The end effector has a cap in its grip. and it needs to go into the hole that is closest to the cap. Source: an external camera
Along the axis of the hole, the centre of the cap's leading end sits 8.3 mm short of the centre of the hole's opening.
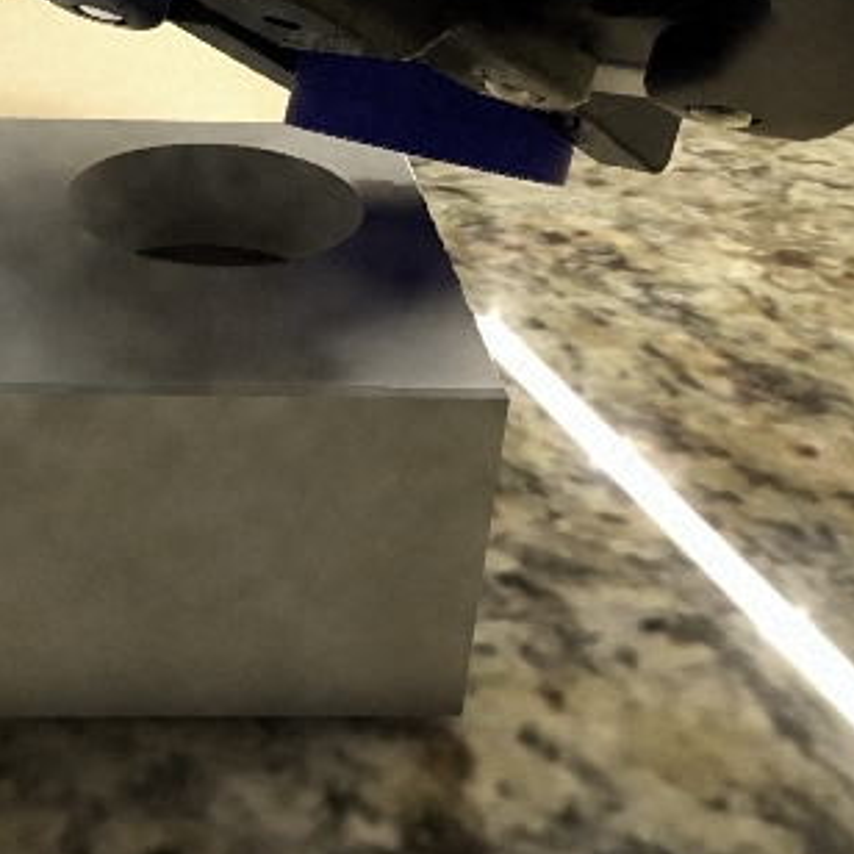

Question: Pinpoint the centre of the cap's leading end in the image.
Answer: (421, 156)
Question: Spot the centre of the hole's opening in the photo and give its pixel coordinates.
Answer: (214, 200)
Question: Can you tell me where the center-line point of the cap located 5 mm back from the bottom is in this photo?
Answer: (433, 109)
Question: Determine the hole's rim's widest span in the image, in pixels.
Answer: 297 px
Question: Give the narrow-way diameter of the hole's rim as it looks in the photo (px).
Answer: 122 px
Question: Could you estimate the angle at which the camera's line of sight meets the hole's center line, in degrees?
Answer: 66 degrees
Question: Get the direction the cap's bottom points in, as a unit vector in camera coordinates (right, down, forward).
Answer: [-0.22, 0.97, 0.11]
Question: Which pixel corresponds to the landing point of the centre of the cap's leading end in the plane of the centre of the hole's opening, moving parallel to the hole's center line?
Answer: (413, 227)
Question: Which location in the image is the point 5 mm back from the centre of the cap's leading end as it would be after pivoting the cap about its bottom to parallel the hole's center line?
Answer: (427, 111)
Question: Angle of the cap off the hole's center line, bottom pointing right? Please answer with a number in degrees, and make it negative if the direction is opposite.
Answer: -9
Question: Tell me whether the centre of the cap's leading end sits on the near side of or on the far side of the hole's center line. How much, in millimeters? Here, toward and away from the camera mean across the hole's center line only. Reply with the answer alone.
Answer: near side, 3 mm
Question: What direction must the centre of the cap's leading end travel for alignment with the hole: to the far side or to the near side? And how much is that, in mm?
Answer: far side, 3 mm
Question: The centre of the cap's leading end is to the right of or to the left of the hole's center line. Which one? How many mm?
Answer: right, 22 mm
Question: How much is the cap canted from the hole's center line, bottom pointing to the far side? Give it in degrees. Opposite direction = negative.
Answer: -22
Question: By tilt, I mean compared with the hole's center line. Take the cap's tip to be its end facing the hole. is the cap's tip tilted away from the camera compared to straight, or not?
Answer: no
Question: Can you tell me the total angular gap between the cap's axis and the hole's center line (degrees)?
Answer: 24 degrees
